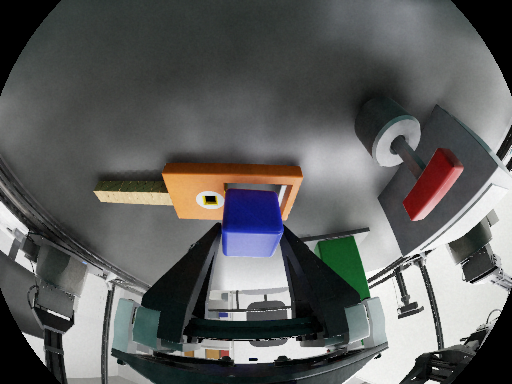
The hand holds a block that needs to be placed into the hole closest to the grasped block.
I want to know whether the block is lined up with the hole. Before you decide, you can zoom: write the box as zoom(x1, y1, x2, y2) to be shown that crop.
zoom(170, 140, 310, 280)
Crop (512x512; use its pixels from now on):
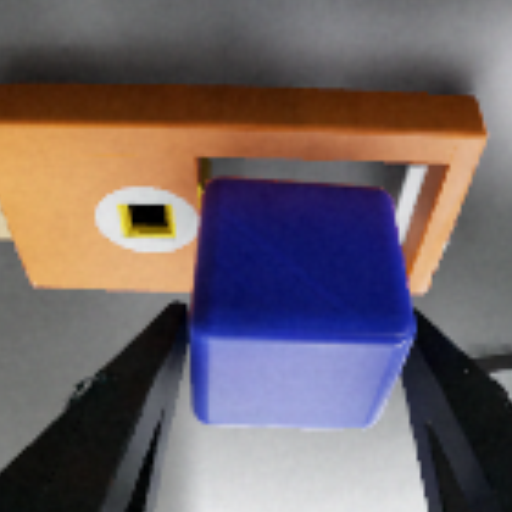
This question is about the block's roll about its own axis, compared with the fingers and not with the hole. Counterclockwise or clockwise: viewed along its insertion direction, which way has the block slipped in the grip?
It has slipped clockwise in the grip.
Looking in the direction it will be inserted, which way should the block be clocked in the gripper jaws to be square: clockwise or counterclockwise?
Counterclockwise
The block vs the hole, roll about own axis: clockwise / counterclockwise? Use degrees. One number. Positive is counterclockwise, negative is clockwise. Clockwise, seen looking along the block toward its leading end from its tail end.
-3
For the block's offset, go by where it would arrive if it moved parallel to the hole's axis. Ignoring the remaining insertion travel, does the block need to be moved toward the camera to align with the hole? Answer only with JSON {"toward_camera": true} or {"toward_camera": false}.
{"toward_camera": false}
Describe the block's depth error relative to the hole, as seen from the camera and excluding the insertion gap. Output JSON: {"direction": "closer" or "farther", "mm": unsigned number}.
{"direction": "closer", "mm": 2.7}
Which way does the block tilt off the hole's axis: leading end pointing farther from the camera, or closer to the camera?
farther
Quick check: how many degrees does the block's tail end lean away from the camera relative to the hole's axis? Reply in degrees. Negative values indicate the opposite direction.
-6
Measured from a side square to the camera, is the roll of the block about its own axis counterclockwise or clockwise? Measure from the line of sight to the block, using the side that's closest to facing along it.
clockwise
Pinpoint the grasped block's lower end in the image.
(290, 236)
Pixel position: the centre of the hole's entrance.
(314, 225)
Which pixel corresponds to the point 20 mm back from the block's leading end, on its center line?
(293, 305)
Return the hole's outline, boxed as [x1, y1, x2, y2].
[195, 157, 448, 277]
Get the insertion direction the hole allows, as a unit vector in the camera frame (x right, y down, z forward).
[-0.05, -0.76, 0.65]
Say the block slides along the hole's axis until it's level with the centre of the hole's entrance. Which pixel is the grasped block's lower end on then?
(290, 219)
